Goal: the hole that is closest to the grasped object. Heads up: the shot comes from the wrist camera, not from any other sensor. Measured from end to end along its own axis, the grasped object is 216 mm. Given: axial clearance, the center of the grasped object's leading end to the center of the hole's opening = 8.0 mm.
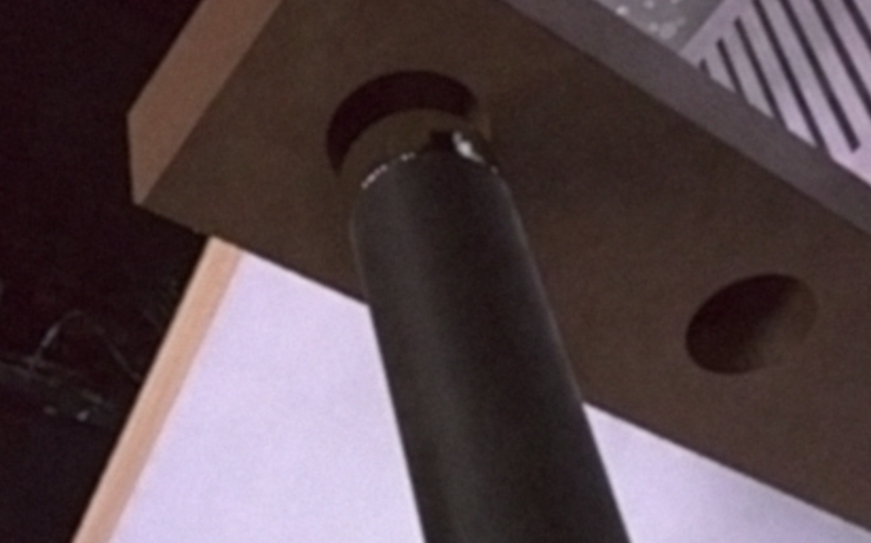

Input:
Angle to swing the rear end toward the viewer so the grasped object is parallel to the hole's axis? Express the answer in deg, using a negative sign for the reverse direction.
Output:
1
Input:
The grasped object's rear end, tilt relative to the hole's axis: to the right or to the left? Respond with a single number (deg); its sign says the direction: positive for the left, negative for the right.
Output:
0
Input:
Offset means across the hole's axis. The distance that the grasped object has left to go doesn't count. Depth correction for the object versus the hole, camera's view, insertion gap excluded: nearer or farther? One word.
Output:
farther
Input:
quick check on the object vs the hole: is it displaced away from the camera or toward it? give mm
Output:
toward the camera, 1.8 mm
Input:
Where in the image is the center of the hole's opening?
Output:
[408, 141]
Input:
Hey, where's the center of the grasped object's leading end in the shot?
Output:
[416, 170]
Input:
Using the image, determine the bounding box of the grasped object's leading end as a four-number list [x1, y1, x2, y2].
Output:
[339, 103, 493, 231]
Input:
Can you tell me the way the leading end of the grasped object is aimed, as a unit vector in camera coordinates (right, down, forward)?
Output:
[-0.19, -0.79, 0.58]
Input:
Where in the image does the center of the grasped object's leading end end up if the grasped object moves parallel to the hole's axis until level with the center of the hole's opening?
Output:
[406, 129]
